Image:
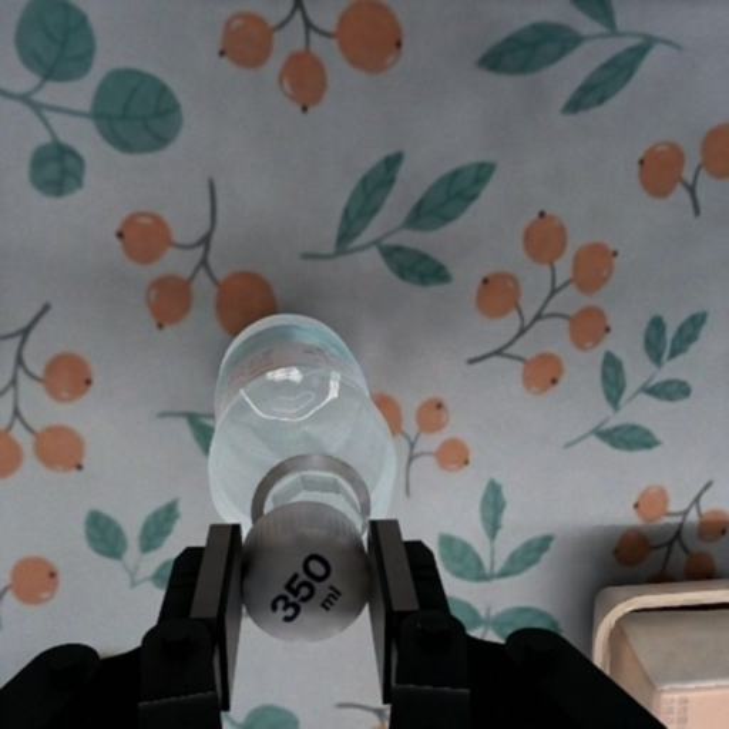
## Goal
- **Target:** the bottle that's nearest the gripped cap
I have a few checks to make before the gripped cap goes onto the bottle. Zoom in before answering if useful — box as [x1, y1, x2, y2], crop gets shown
[210, 430, 440, 660]
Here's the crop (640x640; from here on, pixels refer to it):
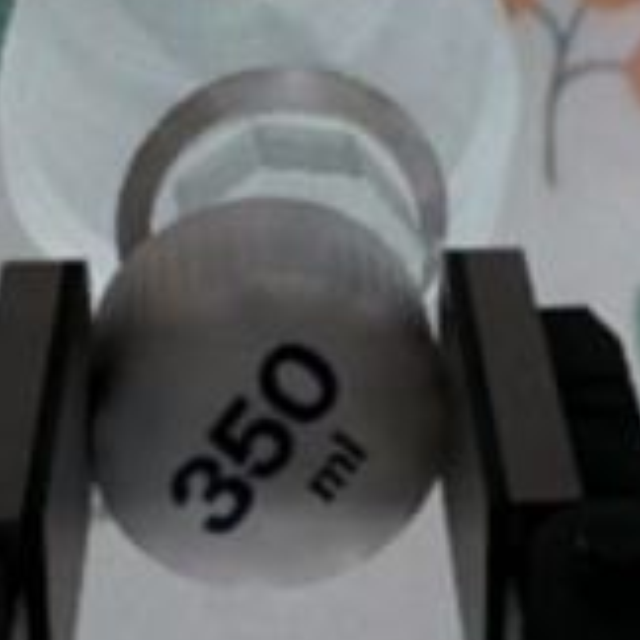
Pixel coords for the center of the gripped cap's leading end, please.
(259, 350)
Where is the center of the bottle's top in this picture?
(294, 289)
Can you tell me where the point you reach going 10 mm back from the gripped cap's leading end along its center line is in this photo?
(267, 412)
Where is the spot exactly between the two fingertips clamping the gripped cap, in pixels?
(267, 393)
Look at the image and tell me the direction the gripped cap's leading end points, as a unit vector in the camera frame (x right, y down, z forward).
[-0.14, -0.29, 0.95]
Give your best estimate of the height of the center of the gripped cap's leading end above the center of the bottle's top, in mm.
10.2 mm
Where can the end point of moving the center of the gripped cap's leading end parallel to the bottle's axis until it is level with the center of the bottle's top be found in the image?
(253, 299)
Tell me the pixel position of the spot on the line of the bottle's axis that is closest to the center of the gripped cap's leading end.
(303, 340)
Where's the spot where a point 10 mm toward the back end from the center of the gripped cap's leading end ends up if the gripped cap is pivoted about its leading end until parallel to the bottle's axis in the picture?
(266, 406)
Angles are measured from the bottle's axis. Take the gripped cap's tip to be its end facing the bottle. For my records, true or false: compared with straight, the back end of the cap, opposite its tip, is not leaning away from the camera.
False
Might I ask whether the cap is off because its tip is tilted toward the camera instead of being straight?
Yes
